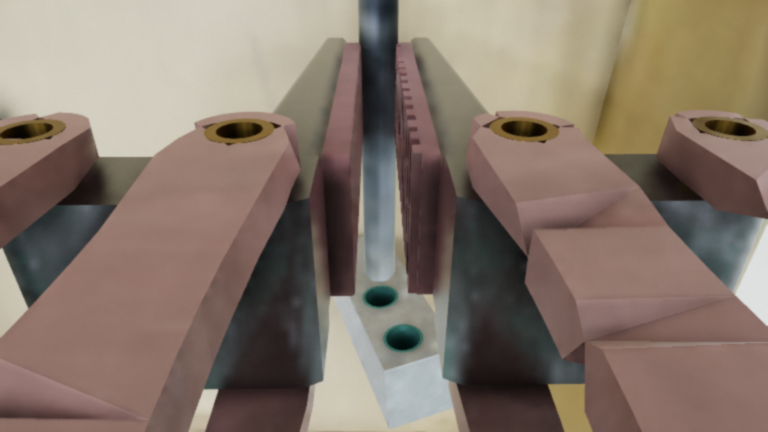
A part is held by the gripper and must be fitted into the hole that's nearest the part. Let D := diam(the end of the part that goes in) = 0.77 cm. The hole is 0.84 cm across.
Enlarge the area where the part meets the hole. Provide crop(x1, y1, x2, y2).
crop(270, 120, 490, 340)
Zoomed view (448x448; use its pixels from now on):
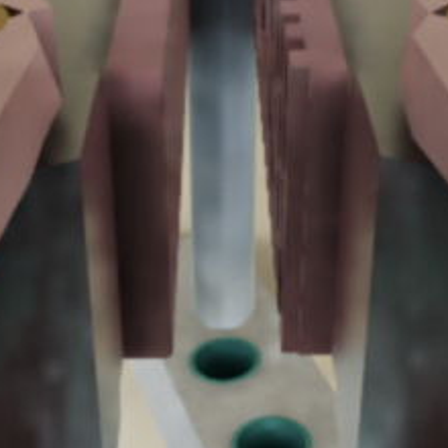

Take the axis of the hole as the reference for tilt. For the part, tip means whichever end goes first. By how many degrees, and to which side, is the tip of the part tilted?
3° to the left

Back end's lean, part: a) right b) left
a

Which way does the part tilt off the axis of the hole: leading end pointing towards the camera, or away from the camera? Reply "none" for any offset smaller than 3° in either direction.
Away

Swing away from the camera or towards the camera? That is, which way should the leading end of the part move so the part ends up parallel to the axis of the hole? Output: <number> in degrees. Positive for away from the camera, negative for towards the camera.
-5

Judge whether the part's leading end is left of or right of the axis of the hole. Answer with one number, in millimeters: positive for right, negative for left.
0.3

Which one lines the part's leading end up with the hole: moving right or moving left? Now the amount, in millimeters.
0.3 mm left

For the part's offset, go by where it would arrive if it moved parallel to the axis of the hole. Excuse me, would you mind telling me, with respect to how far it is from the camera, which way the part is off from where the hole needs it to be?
Too near the camera

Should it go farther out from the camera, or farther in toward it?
Farther out from the camera, 3.2 mm.

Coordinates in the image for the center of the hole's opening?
(224, 359)

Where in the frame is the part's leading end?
(223, 313)

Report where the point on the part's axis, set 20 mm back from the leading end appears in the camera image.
(222, 184)

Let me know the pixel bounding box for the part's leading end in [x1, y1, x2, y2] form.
[193, 294, 253, 333]

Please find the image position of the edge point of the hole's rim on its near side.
(226, 380)

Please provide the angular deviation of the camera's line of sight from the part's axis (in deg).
49

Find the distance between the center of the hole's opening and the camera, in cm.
14.8 cm

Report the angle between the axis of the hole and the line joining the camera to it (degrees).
51

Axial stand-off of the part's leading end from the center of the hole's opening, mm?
10.1 mm

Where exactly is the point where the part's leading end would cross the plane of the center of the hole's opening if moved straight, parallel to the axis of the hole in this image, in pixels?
(228, 374)

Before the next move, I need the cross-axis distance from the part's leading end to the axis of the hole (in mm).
3.2
